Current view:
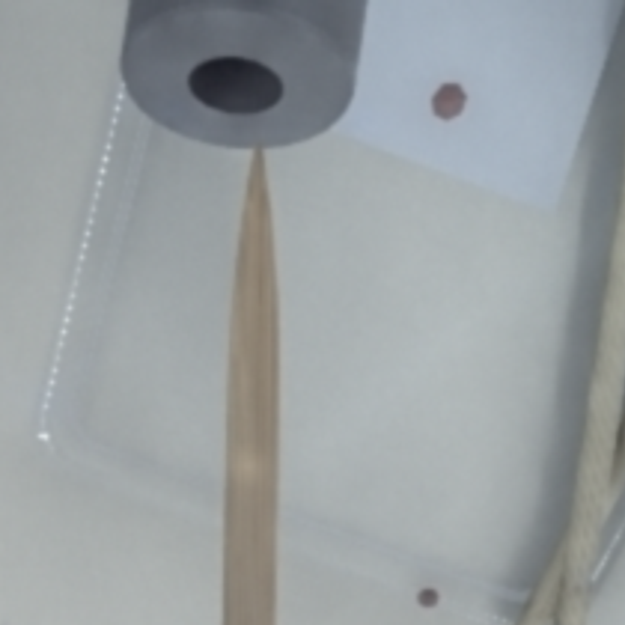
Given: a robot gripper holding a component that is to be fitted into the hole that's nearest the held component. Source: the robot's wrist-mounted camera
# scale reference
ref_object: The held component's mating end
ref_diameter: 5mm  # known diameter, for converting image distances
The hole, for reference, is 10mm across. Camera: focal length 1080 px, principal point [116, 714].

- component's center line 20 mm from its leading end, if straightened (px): [229, 335]
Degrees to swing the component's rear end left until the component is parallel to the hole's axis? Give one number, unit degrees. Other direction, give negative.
+6
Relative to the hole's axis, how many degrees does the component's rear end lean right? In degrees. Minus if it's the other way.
+6
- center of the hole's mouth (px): [235, 86]
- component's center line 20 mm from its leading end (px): [254, 320]
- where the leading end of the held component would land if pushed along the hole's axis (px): [268, 70]
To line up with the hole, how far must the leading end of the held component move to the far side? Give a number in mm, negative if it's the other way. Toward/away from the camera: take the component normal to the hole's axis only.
+3.6
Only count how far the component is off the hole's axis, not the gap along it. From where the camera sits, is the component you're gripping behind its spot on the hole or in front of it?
In front
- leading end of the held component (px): [258, 139]
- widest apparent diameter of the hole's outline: 96 px
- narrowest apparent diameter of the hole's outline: 56 px
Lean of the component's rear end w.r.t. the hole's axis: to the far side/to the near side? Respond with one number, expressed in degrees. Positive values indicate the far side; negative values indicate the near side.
-11
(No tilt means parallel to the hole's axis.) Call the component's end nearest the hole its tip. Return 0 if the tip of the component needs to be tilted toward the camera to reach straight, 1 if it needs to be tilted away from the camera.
0
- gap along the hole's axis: 7.1 mm
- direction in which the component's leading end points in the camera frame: [0.04, -0.98, 0.19]
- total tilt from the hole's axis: 12 deg
